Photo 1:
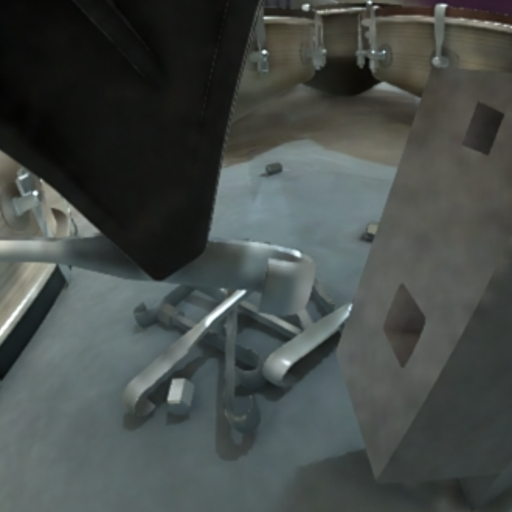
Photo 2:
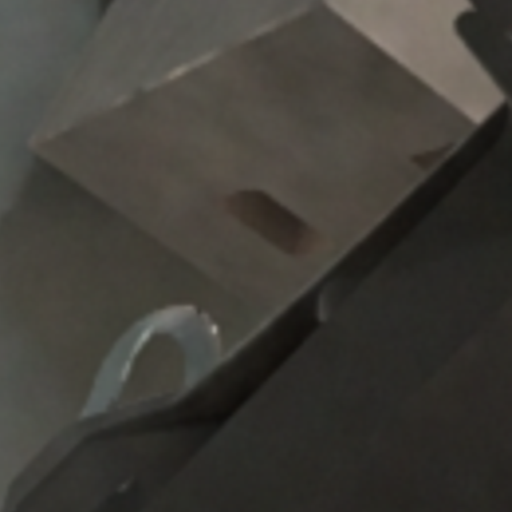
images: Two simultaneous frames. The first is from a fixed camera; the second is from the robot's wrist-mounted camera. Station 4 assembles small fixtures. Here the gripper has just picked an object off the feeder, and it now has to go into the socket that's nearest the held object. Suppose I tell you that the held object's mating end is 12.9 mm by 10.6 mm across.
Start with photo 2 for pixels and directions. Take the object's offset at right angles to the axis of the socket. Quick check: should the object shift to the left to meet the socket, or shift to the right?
It should shift to the right.
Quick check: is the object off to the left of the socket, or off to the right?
It's off to the left.
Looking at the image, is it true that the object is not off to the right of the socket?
Yes
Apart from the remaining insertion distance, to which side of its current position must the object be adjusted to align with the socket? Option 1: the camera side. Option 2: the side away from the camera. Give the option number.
2
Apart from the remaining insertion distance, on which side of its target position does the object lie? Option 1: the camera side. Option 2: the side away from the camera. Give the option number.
1
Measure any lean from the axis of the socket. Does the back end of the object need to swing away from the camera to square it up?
Yes
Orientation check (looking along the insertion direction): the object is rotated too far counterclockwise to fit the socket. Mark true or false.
True
